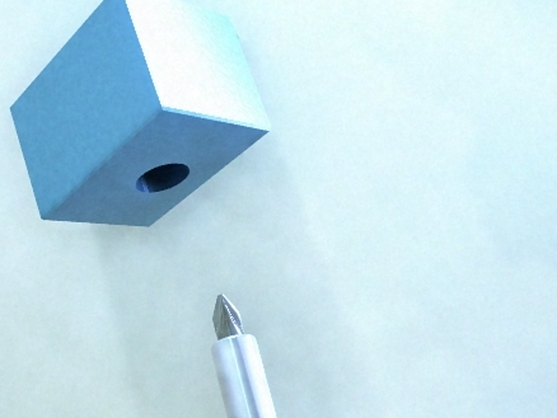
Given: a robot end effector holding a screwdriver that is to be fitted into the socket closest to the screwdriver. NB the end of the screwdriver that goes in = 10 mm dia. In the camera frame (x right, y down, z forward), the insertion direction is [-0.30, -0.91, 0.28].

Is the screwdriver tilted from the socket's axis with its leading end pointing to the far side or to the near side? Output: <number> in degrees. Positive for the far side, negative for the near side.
1.8
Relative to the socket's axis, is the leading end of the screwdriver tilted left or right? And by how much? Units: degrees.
4.2 degrees right
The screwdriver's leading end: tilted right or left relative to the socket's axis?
Right
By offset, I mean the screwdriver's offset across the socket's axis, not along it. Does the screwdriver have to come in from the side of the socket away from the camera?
Yes
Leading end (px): (220,294)
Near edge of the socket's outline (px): (158,166)
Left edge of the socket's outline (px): (135,187)
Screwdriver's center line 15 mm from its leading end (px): (236,359)
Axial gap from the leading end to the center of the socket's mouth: 27.5 mm
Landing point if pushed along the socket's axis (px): (183,185)
